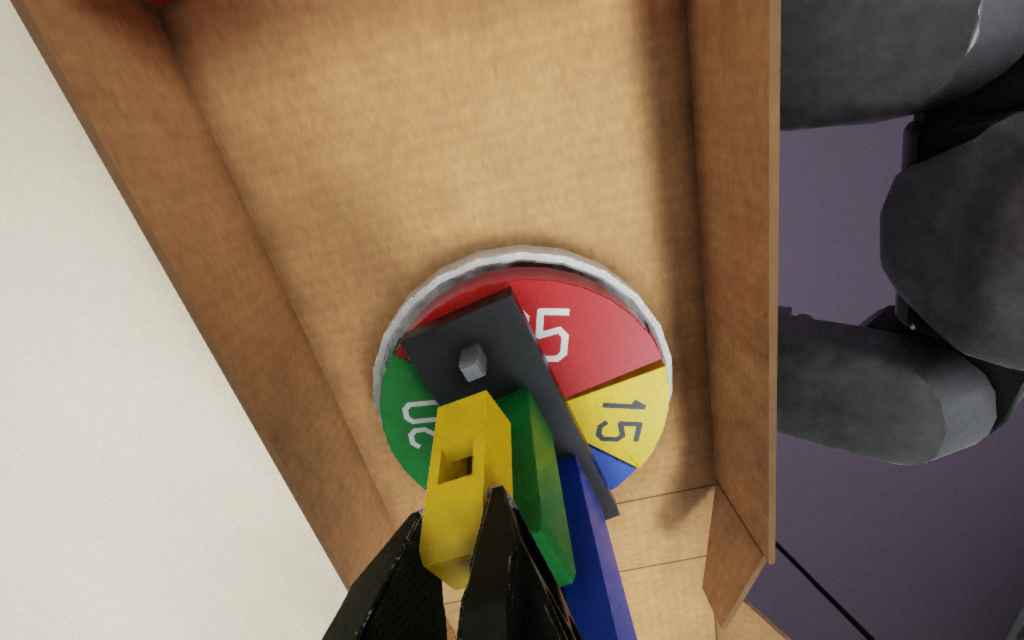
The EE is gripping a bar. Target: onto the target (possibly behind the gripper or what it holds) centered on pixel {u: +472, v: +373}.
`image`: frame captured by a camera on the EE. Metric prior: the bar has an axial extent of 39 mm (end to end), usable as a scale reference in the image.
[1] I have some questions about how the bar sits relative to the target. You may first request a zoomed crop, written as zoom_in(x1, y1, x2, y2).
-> zoom_in(310, 340, 540, 570)
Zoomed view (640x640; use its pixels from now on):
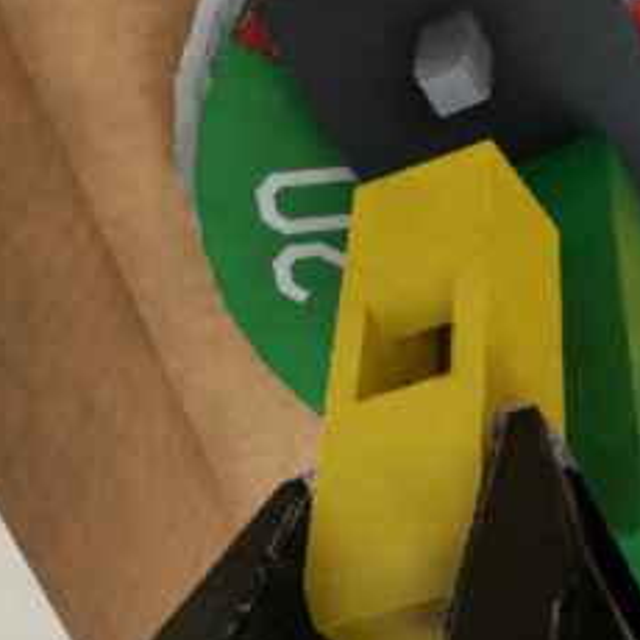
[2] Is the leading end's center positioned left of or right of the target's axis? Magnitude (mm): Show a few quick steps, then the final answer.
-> Leading end at (458, 208), target at (451, 92)
Gap along the axis ≈ 23.6 mm
Pushed straight on, it lands at (468, 79)
Its miss has a component of 15.9 px right
Scale that way ≈ 9.17 px/mm
Offset = 15.9 / 9.17 = 1.7 mm
Answer: right, 1.7 mm
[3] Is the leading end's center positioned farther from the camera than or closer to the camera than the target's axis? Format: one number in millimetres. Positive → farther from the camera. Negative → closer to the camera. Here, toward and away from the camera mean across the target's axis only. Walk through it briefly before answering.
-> Leading end at (458, 208), target at (451, 92)
Gap along the axis ≈ 23.6 mm
Pushed straight on, it lands at (468, 79)
Its miss has a component of 14.2 px closer to the camera
Scale that way ≈ 7.93 px/mm
Offset = 14.2 / 7.93 = 1.8 mm
Answer: -1.8
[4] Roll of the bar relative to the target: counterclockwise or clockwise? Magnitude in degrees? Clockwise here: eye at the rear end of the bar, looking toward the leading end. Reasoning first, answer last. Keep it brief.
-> Across its leading end, its midline runs from (392, 231) to (526, 184)
Matched to the target, that would run from (391, 230) to (527, 186)
So it's rolled about 1° counterclockwise
Answer: counterclockwise, 1 degree
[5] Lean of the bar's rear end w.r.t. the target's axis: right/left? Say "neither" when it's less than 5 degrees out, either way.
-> neither
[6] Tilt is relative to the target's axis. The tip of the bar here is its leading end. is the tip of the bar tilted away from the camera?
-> no
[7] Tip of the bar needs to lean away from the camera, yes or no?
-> Yes
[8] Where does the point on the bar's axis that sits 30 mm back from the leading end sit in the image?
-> (442, 522)
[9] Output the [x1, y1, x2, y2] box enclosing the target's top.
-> [415, 61, 486, 122]
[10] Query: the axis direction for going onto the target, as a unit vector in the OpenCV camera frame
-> [-0.03, -0.41, 0.91]
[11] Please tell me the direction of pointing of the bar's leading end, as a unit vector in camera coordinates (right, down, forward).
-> [-0.02, -0.61, 0.80]
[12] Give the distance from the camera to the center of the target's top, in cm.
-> 14.1 cm
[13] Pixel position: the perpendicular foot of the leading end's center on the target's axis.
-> (438, 223)
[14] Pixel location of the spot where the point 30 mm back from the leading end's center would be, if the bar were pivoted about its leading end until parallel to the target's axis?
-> (440, 461)
